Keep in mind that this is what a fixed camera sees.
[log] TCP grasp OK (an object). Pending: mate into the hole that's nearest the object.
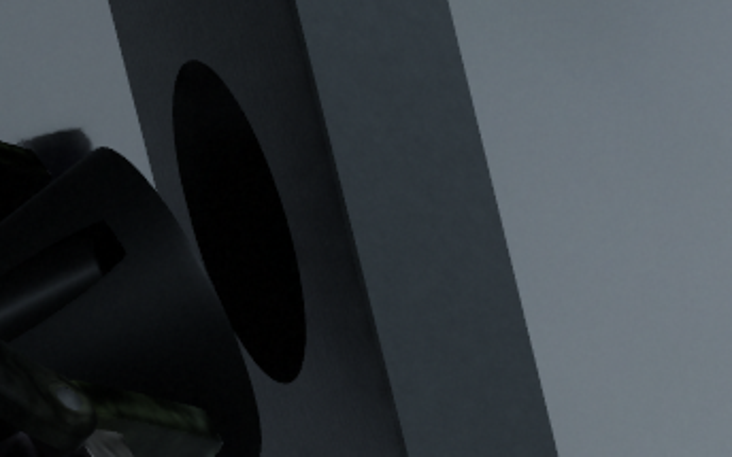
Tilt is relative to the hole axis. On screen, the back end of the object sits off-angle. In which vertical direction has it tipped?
Down
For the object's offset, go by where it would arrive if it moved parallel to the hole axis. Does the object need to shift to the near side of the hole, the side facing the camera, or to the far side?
far
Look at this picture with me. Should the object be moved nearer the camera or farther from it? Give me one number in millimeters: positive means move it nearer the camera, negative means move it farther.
-22 mm
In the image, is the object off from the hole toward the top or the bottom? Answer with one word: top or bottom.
bottom
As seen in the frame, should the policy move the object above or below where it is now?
Above
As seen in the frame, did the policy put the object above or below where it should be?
Below
